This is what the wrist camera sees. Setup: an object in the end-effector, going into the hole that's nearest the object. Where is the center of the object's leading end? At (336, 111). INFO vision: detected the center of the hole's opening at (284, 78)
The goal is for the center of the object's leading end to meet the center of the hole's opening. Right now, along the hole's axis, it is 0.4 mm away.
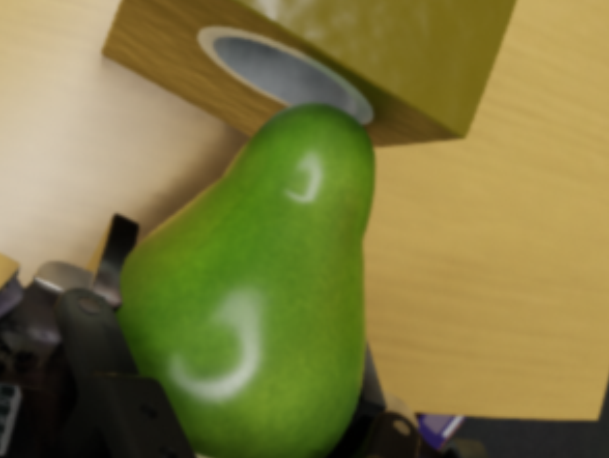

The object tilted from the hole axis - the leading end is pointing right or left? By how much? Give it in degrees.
Left, 1 deg
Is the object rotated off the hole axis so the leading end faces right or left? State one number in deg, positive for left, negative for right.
+1
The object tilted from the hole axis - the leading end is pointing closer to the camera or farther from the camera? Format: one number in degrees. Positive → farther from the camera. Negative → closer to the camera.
+1
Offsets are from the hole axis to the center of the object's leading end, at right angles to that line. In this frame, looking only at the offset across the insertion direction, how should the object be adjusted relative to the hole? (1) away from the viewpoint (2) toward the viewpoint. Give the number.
2
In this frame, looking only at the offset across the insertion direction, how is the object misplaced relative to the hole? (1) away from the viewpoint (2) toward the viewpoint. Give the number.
1
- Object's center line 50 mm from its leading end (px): (251, 296)
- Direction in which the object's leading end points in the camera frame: [0.43, -0.88, 0.20]
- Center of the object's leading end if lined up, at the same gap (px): (283, 80)
